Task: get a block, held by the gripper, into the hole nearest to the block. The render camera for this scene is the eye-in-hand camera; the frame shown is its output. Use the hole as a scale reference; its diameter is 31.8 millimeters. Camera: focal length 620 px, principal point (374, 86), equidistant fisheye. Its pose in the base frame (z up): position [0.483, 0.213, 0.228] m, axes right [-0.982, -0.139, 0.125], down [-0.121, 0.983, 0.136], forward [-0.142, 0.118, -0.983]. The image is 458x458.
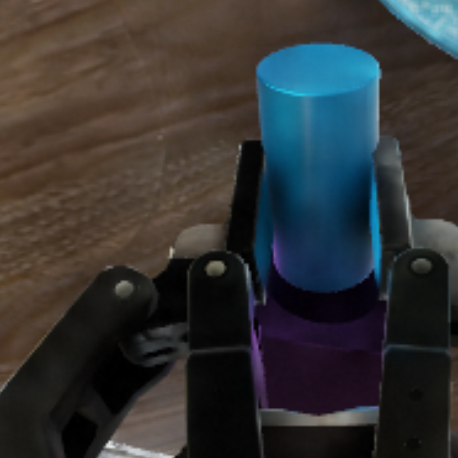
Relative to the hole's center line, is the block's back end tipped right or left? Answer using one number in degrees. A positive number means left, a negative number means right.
9
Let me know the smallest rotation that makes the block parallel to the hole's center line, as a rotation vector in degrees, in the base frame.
[4, -2, -9]
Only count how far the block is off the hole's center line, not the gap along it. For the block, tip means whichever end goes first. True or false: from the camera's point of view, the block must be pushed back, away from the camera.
False
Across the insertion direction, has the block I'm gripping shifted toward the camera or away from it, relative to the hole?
It has shifted away from the camera.
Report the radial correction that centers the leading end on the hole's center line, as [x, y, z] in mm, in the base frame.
[-0.1, 1.6, 6.4]
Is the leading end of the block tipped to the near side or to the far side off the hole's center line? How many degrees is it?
far side, 5 degrees
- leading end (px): (325, 257)
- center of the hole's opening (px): (324, 284)
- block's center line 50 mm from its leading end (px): (318, 102)
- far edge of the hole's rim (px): (329, 251)
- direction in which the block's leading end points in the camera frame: [-0.01, 0.90, 0.44]
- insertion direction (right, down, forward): [-0.17, 0.92, 0.36]
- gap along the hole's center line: 4.6 mm
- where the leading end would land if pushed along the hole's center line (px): (323, 270)
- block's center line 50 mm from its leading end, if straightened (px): (351, 98)
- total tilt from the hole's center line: 10 degrees
